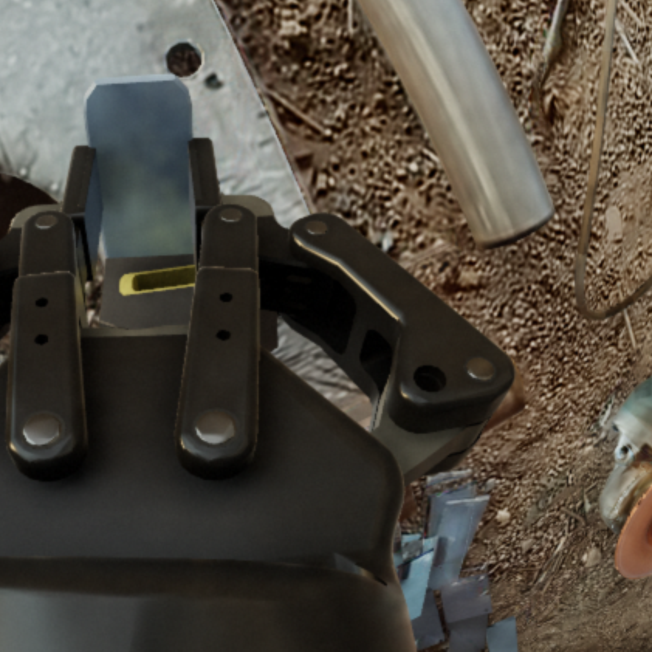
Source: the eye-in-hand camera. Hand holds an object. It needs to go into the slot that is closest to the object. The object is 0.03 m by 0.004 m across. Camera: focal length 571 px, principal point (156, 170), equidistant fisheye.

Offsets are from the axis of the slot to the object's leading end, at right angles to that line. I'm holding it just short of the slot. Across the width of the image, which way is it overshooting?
To the left.

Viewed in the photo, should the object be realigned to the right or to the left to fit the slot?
Right

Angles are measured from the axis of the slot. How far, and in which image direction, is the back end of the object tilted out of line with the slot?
6° to the right

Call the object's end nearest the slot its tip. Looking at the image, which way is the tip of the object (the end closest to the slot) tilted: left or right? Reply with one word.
left

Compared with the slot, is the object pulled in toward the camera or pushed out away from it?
Pushed out

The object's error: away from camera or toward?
Away from the camera.

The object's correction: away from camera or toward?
Toward the camera.

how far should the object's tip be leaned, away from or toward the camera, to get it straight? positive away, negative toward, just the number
-6°
